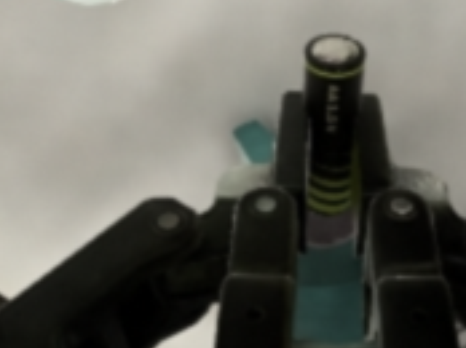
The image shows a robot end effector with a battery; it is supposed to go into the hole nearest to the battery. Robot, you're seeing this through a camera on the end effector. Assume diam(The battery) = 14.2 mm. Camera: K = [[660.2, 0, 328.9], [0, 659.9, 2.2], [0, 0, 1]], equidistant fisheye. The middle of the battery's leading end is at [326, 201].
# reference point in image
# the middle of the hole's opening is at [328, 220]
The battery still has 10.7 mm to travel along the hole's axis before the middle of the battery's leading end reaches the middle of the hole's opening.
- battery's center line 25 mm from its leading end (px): [330, 133]
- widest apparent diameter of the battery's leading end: 49 px
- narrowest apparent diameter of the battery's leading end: 36 px
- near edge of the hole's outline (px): [334, 242]
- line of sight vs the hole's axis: 44.5 degrees
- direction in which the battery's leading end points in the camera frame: [-0.04, 0.86, 0.50]
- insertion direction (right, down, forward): [0.18, 0.87, 0.45]
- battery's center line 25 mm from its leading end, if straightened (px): [308, 131]
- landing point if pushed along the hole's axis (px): [332, 227]
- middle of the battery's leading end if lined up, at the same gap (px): [321, 194]
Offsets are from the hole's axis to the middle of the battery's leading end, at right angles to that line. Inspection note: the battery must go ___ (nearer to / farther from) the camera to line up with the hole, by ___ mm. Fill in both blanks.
Farther from, 3.1 mm
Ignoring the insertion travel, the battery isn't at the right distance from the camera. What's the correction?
Move it farther from the camera.
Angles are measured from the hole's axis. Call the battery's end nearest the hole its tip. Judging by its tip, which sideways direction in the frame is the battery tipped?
Left
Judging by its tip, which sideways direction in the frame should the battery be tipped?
Right
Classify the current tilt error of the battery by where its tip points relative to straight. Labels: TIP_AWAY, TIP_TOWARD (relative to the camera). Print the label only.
TIP_AWAY
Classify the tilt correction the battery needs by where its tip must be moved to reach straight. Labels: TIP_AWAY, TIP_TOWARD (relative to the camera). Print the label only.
TIP_TOWARD
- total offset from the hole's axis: 3.2 mm
